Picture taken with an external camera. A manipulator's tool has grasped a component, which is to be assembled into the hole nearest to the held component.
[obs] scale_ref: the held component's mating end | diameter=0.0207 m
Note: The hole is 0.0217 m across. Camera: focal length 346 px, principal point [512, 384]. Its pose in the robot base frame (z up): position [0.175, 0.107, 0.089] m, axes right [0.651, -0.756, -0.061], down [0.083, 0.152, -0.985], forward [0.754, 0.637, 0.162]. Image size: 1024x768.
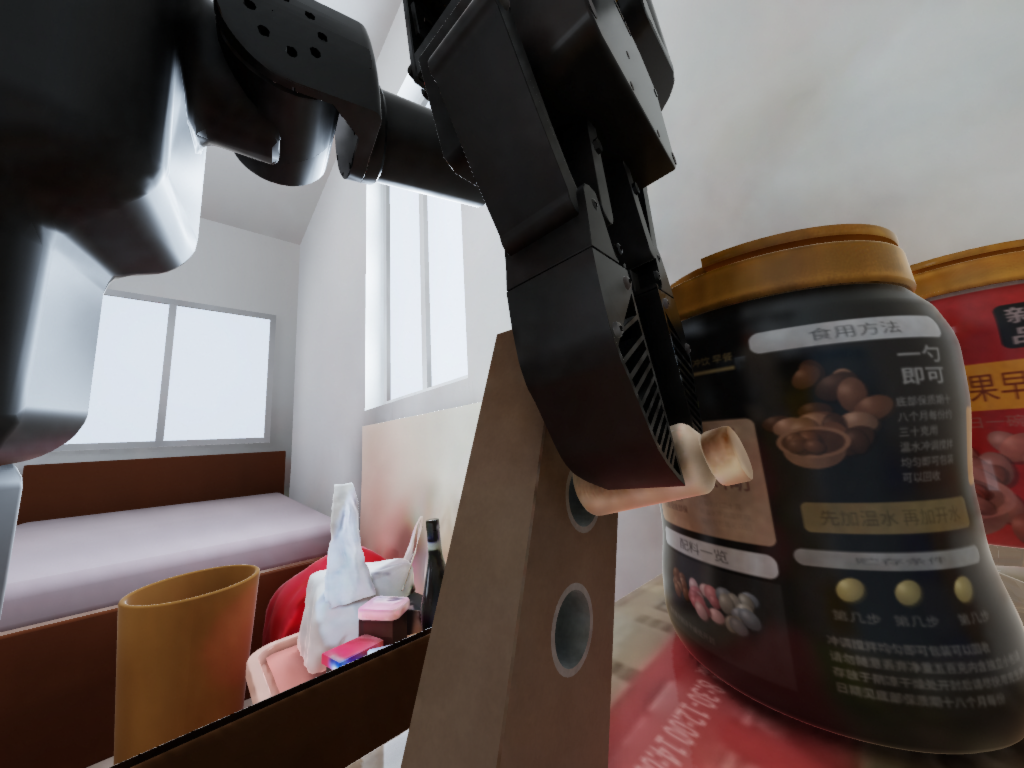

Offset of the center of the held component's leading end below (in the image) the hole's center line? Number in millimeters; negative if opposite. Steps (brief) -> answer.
Leading end at [588, 485], hole at [584, 495]
Gap along the axis ≈ 5.6 mm
Pushed straight in, it lands at [574, 485]
Its miss has a component of 9.7 px up in the image
Scale that way ≈ 2.85 px/mm
Offset = 9.7 / 2.85 = 3.4 mm
Answer: -3.4

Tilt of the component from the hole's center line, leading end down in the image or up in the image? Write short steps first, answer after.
Leading end at [588, 485]
30 mm back along its center line: [671, 463]
If it were straight, that would be at [679, 489]
The difference has a component of 25.2 px up in the image
At about 3.49 px/mm, that's 25.2 / 3.49 = 7.2 mm
Its back end leans asin(7.2 / 30) = 14° that way, so its leading end points down in the image
Answer: down

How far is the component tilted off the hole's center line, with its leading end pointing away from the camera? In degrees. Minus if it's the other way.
+4

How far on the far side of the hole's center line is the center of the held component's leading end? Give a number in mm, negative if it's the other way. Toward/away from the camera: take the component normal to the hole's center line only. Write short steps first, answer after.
Leading end at [588, 485], hole at [584, 495]
Gap along the axis ≈ 5.6 mm
Pushed straight in, it lands at [574, 485]
Its miss has a component of 9.8 px closer to the camera
Scale that way ≈ 1.4 px/mm
Offset = 9.8 / 1.4 = 7.0 mm
Answer: -7.0

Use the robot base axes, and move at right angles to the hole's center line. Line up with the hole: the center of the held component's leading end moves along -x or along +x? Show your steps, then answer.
Move down in the image ≈ 3.4 mm, along [-0.17, 0.00, -0.99]
Move farther from the camera ≈ 7.0 mm, along [0.99, 0.00, -0.17]
x: 3.4 × -0.17 + 7.0 × 0.99 = 6.4 mm
Answer: +x

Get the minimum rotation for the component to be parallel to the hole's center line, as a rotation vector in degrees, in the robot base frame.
[14, 0, 1]
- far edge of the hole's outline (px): [598, 495]
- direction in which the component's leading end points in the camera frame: [-0.70, 0.39, 0.59]
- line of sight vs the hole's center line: 61°
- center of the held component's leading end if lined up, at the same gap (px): [597, 496]
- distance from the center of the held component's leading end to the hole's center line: 7.8 mm
